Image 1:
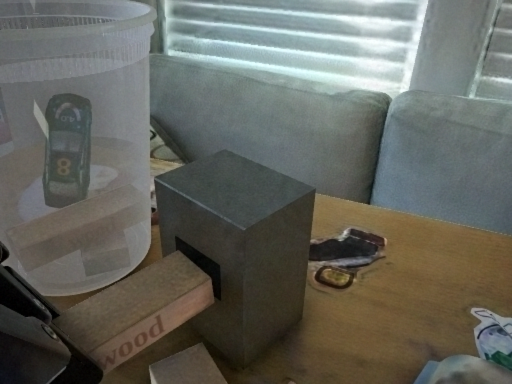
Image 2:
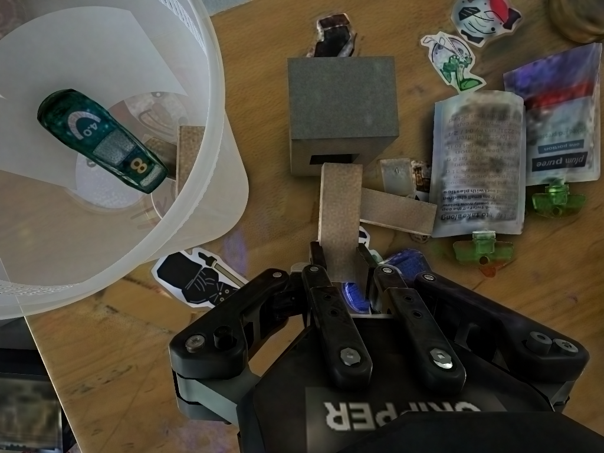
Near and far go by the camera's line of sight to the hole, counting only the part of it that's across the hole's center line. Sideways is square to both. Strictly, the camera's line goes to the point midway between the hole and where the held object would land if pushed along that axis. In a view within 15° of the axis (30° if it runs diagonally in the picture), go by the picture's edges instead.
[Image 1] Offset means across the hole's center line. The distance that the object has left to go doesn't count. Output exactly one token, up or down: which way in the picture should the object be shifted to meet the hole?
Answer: up
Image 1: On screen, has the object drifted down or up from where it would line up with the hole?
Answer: Down
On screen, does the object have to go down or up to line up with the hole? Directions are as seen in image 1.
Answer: Up
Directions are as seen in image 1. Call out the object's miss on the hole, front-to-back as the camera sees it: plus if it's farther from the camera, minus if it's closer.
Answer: -4 mm
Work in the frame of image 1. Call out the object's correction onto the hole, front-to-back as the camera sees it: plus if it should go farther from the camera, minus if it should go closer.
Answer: +4 mm
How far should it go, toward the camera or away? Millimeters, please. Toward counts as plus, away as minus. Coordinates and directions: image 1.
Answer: -4 mm
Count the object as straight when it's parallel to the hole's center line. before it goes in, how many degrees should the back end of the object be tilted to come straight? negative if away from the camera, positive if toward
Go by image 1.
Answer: +7.1°
